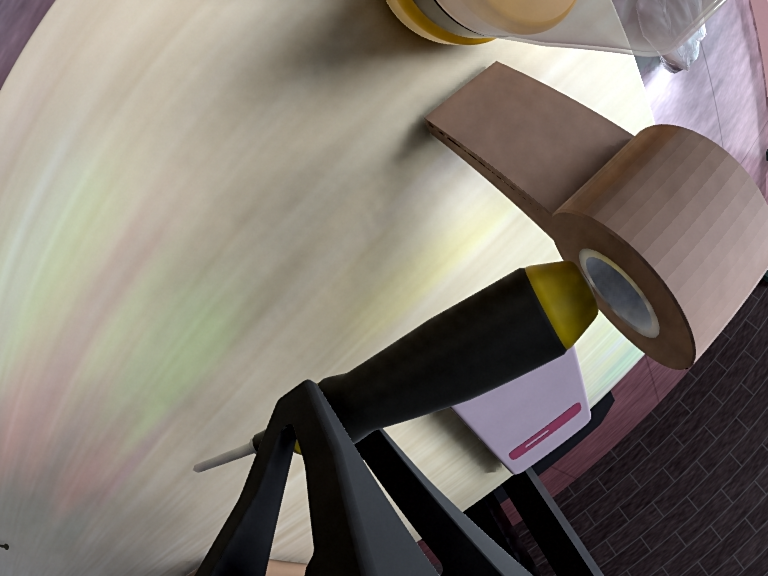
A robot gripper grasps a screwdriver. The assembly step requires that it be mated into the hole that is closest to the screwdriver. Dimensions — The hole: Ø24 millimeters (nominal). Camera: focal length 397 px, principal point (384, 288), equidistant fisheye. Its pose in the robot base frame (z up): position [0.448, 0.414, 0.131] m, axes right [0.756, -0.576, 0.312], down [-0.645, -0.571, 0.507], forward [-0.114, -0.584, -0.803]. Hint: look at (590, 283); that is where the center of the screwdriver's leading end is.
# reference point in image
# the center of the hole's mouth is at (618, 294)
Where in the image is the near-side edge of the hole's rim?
(630, 283)
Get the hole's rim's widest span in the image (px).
94 px
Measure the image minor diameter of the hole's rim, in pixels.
29 px
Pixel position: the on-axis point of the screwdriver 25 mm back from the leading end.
(499, 333)
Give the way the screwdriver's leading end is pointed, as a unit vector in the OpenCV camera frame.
[0.79, -0.48, -0.39]
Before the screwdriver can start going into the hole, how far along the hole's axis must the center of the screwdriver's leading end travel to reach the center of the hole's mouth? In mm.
6 mm
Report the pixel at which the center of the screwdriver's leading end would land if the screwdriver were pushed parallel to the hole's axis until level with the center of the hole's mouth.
(607, 267)
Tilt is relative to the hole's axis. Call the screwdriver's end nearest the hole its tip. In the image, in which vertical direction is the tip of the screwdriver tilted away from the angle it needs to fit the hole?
Down
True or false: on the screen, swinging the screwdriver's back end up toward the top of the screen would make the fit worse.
True
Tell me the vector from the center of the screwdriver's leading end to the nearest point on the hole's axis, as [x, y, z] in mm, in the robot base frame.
[0.1, -10.0, 1.4]
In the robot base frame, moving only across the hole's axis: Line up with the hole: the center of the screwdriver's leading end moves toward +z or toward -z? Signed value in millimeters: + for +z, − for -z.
1
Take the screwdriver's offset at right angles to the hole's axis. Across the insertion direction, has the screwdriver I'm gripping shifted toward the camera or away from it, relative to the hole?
It has shifted toward the camera.
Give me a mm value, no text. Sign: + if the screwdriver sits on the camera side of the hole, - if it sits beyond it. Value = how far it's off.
8
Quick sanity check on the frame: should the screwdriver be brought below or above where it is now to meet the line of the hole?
Below
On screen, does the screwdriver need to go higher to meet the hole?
No
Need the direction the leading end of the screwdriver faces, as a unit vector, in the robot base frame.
[0.95, 0.05, 0.32]
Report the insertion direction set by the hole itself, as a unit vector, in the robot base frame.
[1.00, 0.01, 0.00]
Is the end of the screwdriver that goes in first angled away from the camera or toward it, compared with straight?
toward
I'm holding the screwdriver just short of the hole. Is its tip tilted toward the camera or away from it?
Toward the camera.
